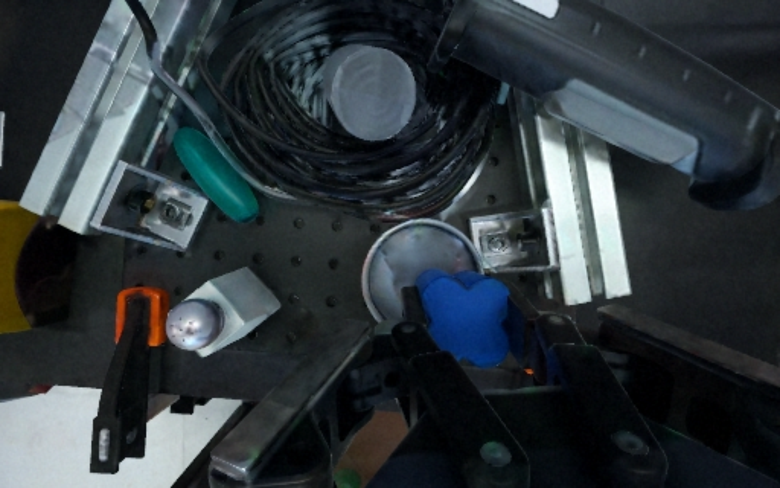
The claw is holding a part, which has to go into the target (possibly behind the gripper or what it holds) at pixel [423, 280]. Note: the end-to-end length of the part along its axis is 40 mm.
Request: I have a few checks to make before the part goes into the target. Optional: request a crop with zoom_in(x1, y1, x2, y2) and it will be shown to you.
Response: zoom_in(330, 160, 580, 410)
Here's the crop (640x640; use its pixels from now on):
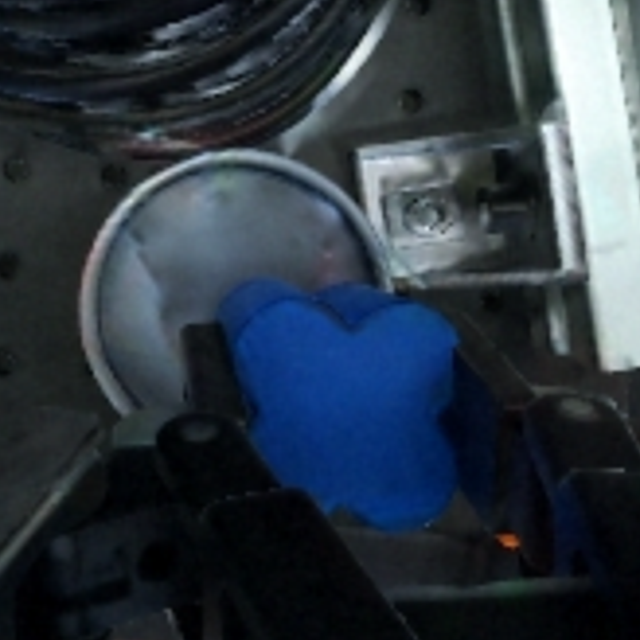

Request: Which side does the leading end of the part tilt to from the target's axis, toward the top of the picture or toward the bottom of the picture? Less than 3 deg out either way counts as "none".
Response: none

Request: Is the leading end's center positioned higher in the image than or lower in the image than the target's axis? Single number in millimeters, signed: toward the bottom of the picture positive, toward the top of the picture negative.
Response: 12.4

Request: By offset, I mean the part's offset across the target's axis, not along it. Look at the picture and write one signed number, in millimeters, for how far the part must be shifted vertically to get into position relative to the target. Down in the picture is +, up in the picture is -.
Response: -12.4 mm

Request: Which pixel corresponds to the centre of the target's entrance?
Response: (237, 307)

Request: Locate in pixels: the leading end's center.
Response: (303, 371)

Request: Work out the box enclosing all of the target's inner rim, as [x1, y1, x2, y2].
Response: [97, 166, 377, 447]

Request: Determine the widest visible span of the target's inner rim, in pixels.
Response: 283 px

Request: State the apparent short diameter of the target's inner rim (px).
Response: 278 px

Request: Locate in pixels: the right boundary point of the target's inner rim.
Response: (378, 307)

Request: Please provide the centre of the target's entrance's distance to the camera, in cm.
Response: 19.6 cm

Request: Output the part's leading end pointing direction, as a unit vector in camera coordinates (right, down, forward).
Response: [-0.02, -0.01, 1.00]

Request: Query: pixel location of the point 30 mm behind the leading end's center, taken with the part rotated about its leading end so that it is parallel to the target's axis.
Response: (335, 405)

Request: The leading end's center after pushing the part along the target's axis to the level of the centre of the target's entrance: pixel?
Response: (299, 367)
